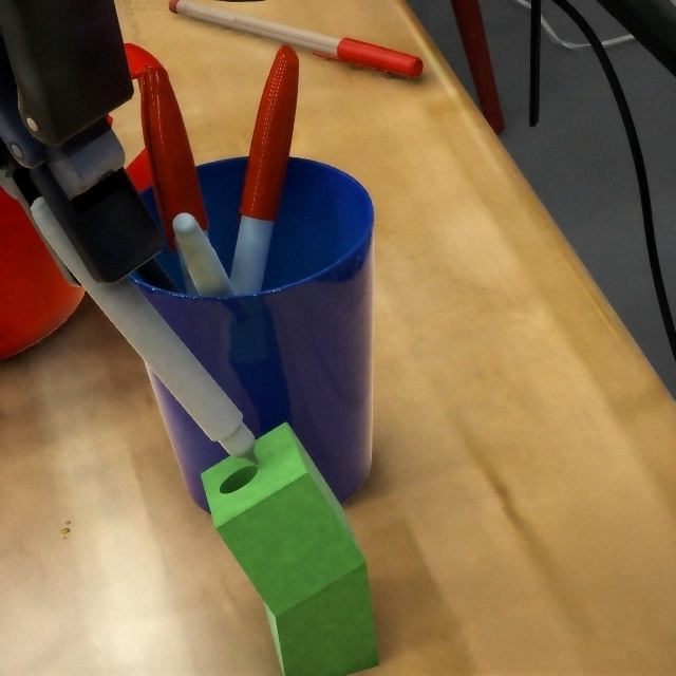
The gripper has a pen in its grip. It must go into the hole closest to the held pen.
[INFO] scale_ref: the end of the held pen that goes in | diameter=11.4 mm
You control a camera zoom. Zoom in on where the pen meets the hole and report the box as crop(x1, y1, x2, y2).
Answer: crop(130, 350, 320, 540)
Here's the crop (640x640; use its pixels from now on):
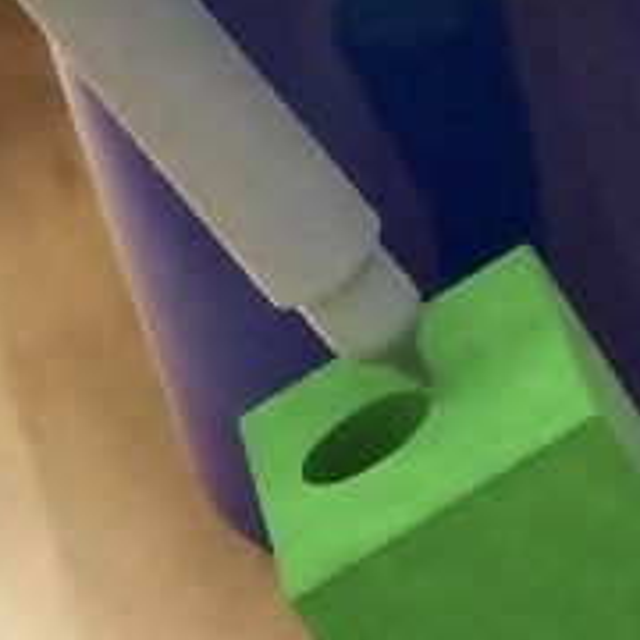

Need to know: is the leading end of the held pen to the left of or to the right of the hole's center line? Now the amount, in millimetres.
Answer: right, 6.9 mm

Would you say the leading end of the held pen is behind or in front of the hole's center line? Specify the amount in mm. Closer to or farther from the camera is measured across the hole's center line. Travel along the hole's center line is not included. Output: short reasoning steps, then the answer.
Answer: Leading end at (429, 384), hole at (366, 437)
Gap along the axis ≈ 0.2 mm
Pushed straight in, it lands at (430, 386)
Its miss has a component of 6.9 px away from the viewer
Scale that way ≈ 4.37 px/mm
Offset = 6.9 / 4.37 = 1.6 mm
Answer: behind, 1.6 mm

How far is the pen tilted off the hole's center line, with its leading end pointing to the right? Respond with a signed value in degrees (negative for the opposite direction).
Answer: +6

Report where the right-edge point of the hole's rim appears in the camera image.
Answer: (429, 395)

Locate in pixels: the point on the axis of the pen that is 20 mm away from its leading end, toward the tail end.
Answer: (291, 217)

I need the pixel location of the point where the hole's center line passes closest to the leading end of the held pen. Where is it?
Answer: (365, 436)
